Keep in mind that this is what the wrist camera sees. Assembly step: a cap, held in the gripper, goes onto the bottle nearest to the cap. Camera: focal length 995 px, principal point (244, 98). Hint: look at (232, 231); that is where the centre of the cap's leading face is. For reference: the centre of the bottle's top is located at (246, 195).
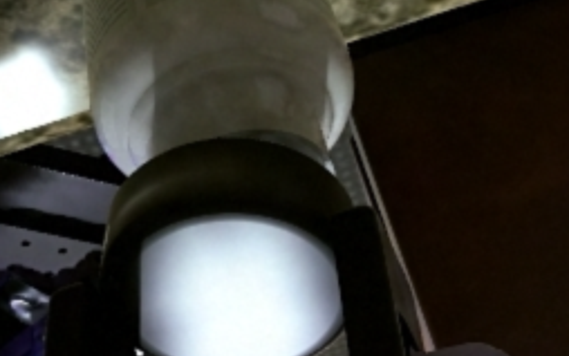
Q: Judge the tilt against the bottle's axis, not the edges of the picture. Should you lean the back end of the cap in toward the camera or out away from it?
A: away

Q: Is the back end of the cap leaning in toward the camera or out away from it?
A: toward

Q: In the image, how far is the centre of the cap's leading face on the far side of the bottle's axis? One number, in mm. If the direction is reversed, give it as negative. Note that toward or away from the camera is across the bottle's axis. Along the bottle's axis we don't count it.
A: -4.7

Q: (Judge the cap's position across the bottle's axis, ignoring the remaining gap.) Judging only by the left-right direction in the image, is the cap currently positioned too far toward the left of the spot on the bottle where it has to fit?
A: Yes

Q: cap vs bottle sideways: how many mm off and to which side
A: 3.6 mm, left

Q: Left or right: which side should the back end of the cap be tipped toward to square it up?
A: Right

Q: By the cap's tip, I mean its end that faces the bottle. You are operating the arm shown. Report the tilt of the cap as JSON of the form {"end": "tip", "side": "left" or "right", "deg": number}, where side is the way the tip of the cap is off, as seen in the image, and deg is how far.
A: {"end": "tip", "side": "right", "deg": 8}

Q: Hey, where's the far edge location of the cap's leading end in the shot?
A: (249, 314)

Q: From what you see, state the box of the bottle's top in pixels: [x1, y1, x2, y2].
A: [155, 128, 335, 255]

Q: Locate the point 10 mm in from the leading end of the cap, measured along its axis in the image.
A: (232, 278)

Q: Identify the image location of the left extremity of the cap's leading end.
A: (110, 246)

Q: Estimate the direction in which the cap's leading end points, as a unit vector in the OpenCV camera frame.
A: [-0.01, -0.60, 0.80]

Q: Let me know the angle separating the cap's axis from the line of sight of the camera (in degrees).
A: 45°

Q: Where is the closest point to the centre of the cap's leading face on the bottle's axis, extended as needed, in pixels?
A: (257, 245)

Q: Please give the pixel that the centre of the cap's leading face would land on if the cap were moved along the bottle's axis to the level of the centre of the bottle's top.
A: (221, 182)

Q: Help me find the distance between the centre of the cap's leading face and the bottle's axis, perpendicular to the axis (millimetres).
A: 6.0 mm
